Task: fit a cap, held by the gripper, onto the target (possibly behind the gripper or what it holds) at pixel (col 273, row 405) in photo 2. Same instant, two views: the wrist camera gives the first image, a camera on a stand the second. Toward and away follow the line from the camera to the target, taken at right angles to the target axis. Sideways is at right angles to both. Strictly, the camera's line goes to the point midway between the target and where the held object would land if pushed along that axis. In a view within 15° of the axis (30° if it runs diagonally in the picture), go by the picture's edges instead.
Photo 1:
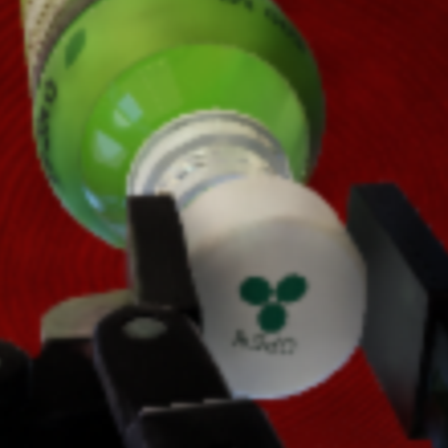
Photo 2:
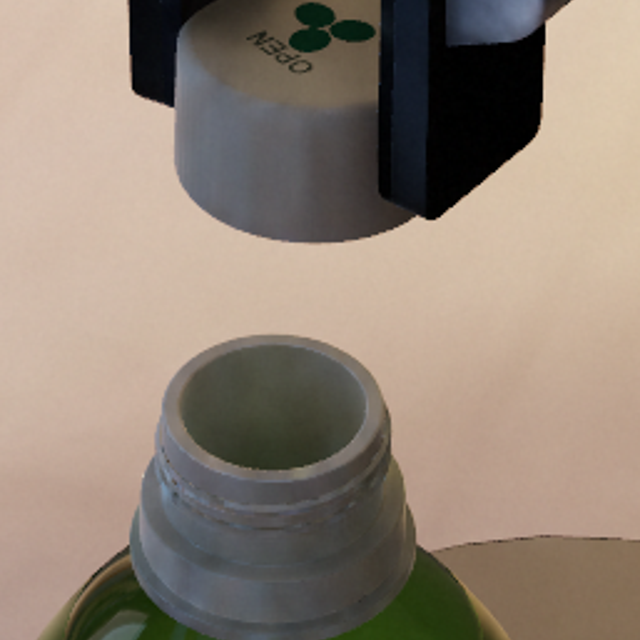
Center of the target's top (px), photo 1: (229,235)
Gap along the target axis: 27 mm
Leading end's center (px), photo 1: (253,264)
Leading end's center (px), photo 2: (310,170)
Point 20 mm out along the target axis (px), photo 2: (273,269)
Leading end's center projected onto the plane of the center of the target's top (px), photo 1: (221,191)

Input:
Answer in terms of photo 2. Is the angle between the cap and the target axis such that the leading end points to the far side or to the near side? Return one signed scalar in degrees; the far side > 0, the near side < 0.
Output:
-5

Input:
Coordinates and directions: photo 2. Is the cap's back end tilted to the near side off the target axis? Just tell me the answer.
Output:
No
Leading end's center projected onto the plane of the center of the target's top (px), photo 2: (309,357)
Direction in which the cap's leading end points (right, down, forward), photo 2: [-0.06, 0.82, 0.56]
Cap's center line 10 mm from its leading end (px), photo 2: (313,94)
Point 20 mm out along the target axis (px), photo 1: (251,290)
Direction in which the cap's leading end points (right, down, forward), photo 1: [0.00, -0.25, 0.97]

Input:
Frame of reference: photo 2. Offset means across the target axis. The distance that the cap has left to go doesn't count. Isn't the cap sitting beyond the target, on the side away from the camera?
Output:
Yes

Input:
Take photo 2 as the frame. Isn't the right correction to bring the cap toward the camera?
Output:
Yes
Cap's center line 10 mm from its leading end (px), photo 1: (264,291)

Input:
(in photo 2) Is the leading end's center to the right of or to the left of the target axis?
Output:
Right

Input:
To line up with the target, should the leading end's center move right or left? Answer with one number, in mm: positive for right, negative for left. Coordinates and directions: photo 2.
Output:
-4

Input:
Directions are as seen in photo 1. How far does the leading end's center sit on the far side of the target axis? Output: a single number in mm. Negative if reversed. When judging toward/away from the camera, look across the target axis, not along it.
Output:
-9
